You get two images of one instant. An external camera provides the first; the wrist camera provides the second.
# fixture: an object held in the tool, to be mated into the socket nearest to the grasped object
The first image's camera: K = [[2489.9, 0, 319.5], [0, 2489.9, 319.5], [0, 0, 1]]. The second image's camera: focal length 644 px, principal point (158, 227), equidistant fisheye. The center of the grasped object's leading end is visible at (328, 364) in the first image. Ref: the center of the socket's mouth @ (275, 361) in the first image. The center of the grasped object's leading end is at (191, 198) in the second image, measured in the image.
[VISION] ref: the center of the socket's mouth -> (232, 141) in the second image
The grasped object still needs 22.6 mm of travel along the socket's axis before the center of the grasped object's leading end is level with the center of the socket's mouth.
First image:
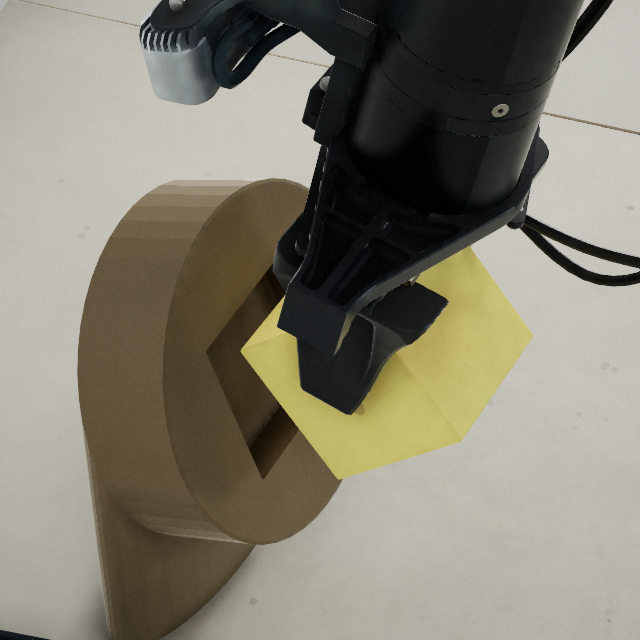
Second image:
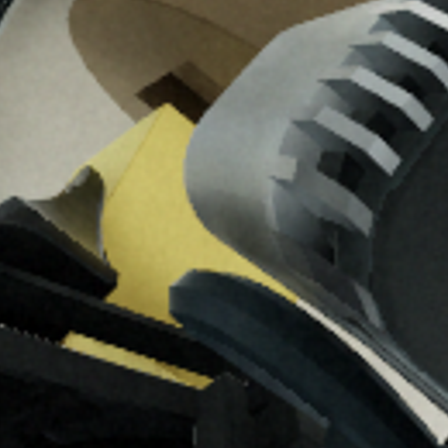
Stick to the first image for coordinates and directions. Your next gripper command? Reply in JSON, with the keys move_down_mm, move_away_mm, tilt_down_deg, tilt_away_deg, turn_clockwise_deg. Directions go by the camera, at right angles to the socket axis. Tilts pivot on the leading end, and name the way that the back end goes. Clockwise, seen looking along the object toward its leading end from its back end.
{"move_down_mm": 0.0, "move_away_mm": -0.2, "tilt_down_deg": 17, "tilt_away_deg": 13, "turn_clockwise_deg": -3}
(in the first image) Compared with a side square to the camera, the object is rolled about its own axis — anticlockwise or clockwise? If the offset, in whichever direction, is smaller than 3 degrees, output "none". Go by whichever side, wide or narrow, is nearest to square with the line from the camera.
anticlockwise
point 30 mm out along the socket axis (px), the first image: (345, 365)
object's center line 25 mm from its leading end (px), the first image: (377, 346)
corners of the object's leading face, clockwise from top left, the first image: (319, 251), (412, 377), (337, 481), (238, 350)
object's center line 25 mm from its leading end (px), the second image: (158, 264)
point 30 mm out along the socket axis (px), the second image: (177, 217)
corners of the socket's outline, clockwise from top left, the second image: (134, 94), (189, 59), (349, 200), (261, 199)
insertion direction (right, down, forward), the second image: [0.58, -0.81, 0.13]
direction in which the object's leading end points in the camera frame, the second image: [0.41, -0.79, 0.46]
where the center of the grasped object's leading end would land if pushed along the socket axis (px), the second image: (232, 141)
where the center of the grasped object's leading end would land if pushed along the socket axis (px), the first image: (275, 361)
